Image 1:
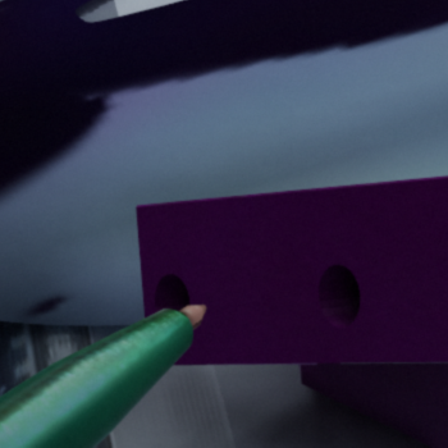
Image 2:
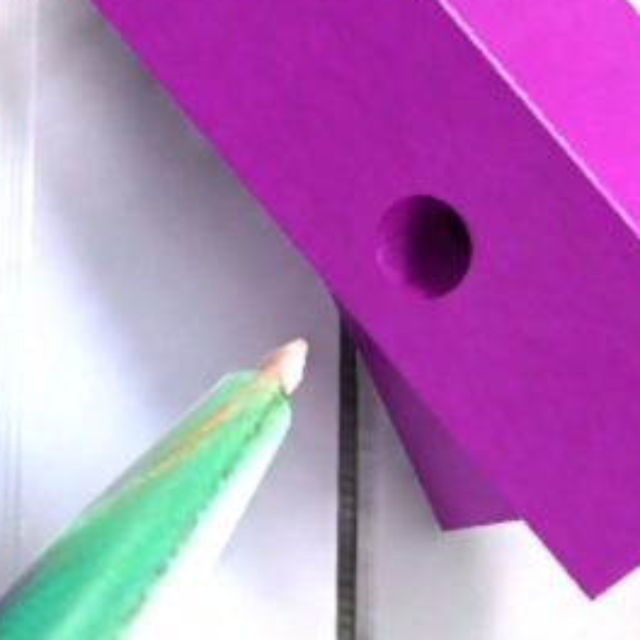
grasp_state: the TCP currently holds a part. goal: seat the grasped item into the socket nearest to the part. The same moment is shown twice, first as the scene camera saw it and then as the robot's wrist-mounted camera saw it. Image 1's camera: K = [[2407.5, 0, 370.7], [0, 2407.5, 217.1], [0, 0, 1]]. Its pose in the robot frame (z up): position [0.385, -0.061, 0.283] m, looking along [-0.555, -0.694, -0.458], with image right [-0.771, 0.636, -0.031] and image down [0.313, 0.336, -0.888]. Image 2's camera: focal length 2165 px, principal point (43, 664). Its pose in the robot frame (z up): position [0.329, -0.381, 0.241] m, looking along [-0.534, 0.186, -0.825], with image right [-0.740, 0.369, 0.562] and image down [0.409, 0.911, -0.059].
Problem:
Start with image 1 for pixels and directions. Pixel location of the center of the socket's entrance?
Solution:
(339, 296)
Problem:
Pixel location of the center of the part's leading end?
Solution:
(203, 307)
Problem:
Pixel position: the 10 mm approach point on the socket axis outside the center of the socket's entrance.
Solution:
(296, 300)
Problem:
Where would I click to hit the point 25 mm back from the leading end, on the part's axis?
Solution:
(119, 370)
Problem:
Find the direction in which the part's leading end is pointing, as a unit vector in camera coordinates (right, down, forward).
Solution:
[0.50, -0.38, 0.78]
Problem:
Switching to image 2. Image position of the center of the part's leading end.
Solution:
(302, 343)
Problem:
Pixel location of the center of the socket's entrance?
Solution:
(422, 247)
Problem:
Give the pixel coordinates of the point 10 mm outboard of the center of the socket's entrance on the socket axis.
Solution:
(382, 269)
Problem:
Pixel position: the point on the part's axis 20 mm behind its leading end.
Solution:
(198, 477)
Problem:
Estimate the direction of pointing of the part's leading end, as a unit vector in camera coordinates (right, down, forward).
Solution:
[0.55, -0.70, 0.46]
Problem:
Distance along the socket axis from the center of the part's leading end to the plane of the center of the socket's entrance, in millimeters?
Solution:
32.9 mm
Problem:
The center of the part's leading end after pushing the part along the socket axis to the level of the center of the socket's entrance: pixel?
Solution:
(443, 263)
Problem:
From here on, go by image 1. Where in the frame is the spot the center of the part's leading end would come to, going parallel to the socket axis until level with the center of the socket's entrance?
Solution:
(348, 292)
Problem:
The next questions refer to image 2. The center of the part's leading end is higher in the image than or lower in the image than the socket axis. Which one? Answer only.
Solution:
Lower
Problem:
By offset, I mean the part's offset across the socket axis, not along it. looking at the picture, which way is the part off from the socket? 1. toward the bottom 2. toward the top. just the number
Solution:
1
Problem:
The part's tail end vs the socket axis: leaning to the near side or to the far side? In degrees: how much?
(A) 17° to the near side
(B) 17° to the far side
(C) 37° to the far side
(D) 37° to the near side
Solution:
B
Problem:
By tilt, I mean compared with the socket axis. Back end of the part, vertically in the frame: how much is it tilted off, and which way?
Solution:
18°, down
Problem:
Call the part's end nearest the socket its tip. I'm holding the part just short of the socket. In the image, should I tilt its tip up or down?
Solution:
Down
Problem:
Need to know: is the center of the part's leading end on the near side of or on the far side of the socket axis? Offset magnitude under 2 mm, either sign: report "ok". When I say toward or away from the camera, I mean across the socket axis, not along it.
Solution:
ok
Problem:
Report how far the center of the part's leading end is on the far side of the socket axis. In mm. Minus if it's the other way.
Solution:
-1.3
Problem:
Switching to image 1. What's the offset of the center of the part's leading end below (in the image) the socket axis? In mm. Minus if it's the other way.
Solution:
-0.6
